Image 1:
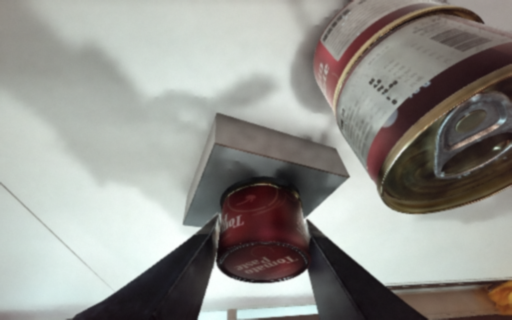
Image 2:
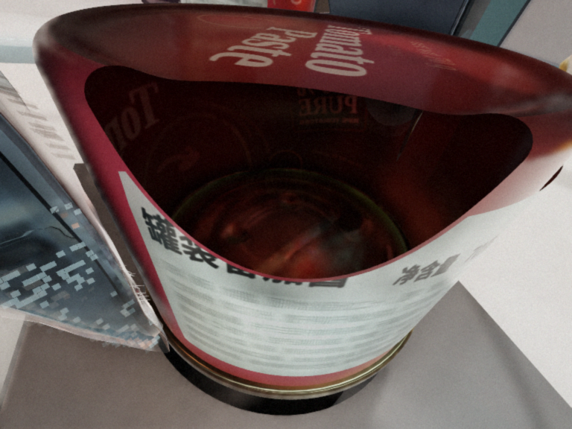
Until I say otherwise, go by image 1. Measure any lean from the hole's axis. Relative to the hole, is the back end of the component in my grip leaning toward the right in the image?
No

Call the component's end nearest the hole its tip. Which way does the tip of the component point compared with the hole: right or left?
Right

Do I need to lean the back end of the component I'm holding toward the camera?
No.

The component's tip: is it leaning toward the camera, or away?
away
